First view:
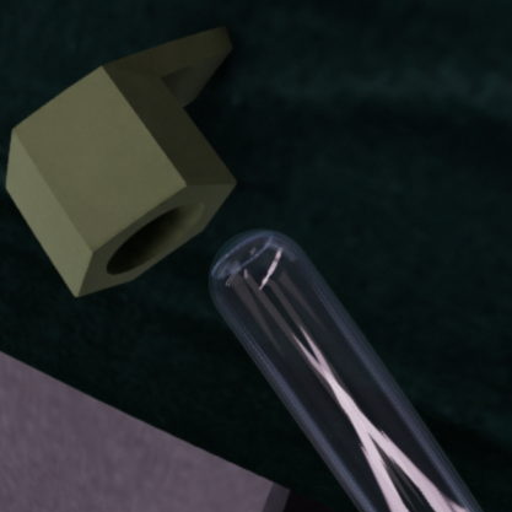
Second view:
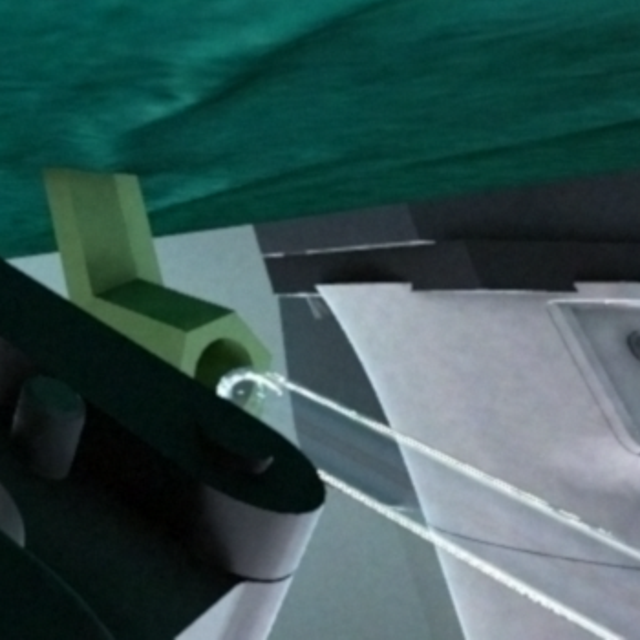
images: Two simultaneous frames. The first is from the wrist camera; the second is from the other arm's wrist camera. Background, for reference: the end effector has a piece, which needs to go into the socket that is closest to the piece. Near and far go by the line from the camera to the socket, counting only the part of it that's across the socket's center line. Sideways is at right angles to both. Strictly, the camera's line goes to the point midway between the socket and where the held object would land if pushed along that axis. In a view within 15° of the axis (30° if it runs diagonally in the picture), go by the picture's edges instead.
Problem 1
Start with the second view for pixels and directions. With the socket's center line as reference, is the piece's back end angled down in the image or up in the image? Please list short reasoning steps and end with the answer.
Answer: Leading end at [228, 387]
50 mm back along its center line: [466, 511]
If it were straight, that would be at [477, 494]
The difference has a component of 20.6 px down in the image
At about 4.75 px/mm, that's 20.6 / 4.75 = 4.3 mm
Its back end leans asin(4.3 / 50) = 5° that way, so its leading end points up in the image
So: Down

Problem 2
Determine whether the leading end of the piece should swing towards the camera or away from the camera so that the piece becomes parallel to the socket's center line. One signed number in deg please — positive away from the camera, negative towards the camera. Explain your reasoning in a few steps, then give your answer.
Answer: Leading end at [228, 387]
50 mm back along its center line: [466, 511]
If it were straight, that would be at [477, 494]
The difference has a component of 5.9 px towards the camera
At about 3.39 px/mm, that's 5.9 / 3.39 = 1.7 mm
Its back end leans asin(1.7 / 50) = 2° that way, so its leading end points away from the camera
So: -2

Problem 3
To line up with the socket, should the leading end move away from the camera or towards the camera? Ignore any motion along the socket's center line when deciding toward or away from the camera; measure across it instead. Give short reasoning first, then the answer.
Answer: The second view: leading end at [228, 387], socket at [224, 377]
The first view: leading end at [232, 240], socket at [155, 239]
Let g be the gap along the axis, d the offset away from the second view's camera, and s the offset downward in the second view
s ≈ 2.3 mm
In the second view it looks 1.3 mm out along the axis: 0.83 g + 0.56 d = 1.3
In the first view it looks 11.3 mm across the axis (right is positive): -0.91 d - 0.41 s = 11.3
Solving: g = 10.6 mm, d = -13.5 mm
So: Away
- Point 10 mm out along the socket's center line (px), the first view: [183, 278]
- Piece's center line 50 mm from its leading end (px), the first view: [389, 463]
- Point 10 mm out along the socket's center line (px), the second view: [262, 392]
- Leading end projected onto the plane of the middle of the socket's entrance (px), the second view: [188, 370]
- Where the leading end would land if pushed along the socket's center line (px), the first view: [200, 195]
